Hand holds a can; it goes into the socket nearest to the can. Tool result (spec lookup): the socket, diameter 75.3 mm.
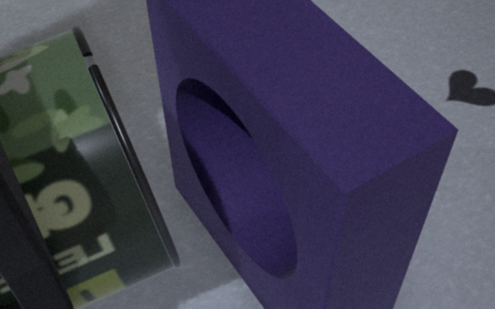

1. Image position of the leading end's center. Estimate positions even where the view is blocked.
[131, 146]
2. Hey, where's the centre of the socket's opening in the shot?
[231, 180]
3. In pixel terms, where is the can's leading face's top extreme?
[79, 26]
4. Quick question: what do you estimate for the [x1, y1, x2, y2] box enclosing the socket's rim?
[175, 78, 297, 278]
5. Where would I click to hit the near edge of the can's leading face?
[128, 135]
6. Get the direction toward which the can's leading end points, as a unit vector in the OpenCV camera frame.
[0.91, -0.39, 0.14]
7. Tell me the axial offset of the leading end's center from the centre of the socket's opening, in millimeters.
30.0 mm
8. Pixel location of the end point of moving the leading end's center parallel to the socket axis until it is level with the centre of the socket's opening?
[220, 104]
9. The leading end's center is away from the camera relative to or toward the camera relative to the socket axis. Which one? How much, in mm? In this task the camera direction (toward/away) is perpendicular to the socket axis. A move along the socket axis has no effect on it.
Toward, 24.0 mm
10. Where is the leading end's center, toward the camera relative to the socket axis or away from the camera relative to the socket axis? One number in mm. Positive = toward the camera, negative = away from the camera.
24.0
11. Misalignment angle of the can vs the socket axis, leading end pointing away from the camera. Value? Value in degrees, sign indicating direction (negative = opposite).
-11
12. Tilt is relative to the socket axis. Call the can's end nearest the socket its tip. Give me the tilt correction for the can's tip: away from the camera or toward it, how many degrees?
Away from the camera, 11°
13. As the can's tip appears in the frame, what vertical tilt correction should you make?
Tip tilted up
